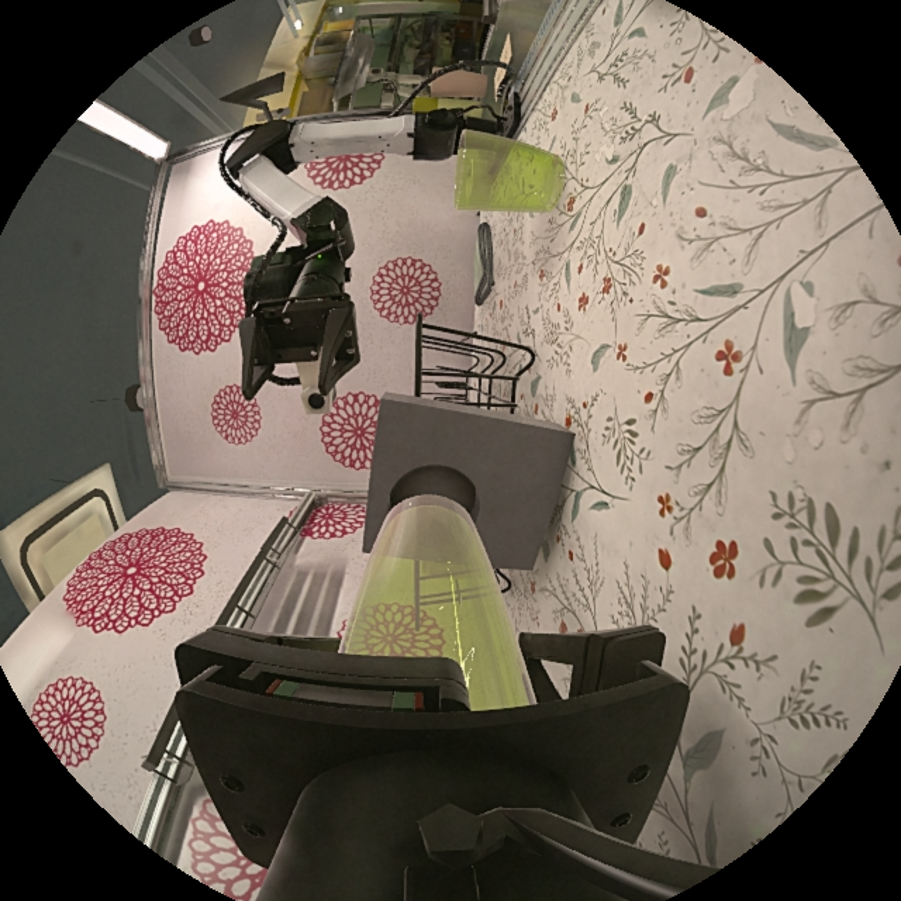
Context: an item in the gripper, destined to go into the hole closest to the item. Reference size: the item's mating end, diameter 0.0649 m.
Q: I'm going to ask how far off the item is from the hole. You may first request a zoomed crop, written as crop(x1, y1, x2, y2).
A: crop(260, 410, 610, 760)
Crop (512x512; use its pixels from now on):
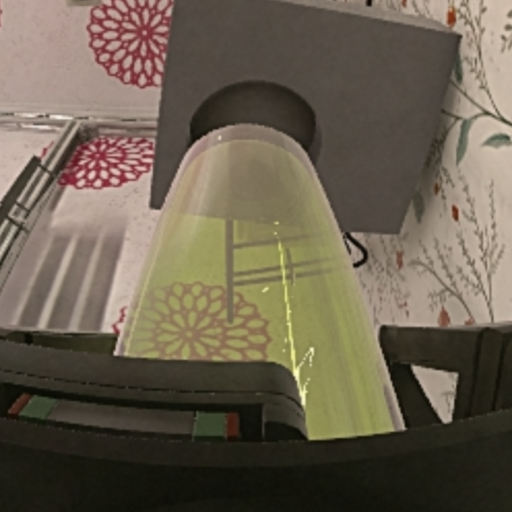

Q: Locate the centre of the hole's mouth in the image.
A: [254, 144]

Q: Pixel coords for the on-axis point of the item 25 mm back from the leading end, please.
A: [246, 215]

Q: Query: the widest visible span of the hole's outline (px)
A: 135 px

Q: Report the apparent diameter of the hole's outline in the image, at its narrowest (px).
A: 120 px

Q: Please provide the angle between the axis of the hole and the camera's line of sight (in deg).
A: 26.4°

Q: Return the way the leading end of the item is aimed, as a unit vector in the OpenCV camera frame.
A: [-0.06, -0.40, 0.91]

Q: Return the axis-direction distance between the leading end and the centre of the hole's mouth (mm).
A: 35 mm

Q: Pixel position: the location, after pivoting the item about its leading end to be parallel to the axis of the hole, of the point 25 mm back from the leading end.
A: [248, 209]

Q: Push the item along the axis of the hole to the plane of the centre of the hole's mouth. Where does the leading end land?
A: [244, 144]

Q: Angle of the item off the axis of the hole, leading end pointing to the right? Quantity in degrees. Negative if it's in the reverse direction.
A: 1.8

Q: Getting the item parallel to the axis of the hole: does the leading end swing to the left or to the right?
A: Left

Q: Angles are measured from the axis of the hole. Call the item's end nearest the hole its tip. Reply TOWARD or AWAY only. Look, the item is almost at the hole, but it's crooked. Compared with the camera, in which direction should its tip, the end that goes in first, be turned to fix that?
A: AWAY

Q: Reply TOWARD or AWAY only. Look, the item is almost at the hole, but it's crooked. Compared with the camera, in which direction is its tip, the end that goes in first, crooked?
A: TOWARD
